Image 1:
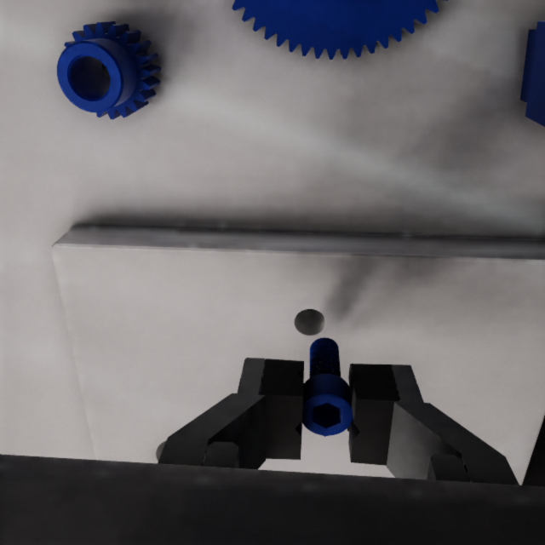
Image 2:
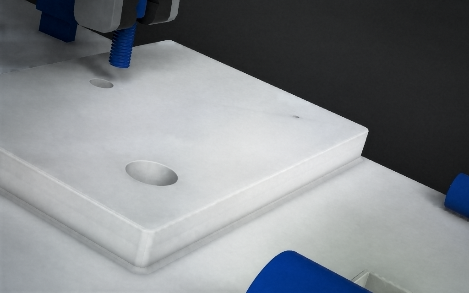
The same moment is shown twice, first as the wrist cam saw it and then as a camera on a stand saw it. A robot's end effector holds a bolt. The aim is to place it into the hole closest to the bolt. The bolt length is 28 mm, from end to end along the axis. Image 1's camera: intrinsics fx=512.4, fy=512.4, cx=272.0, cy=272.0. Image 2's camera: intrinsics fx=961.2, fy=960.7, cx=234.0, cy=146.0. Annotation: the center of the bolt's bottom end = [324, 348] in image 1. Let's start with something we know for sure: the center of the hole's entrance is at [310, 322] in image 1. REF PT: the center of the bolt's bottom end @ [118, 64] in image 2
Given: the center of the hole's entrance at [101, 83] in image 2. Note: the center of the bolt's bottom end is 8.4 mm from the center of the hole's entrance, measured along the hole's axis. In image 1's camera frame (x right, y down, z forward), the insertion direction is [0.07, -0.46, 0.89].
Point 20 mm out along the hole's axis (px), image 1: [309, 364]
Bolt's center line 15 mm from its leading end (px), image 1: [325, 381]
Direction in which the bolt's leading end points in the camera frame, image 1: [0.07, -0.42, 0.91]
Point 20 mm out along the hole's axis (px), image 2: [111, 33]
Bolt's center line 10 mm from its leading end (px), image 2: [123, 39]
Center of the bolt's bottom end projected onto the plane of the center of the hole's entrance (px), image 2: [114, 84]
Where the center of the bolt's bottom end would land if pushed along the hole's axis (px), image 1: [323, 332]
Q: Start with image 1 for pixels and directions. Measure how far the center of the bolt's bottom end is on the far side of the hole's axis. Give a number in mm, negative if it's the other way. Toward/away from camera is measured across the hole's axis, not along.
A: 3
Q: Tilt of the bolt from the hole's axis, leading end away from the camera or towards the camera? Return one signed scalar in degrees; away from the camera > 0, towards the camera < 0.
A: 2.6
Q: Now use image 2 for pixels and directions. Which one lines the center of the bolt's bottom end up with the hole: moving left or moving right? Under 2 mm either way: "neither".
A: Left
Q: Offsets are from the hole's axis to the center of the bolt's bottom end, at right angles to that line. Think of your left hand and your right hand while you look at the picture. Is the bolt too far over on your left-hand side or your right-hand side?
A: It's too far over on the right-hand side.
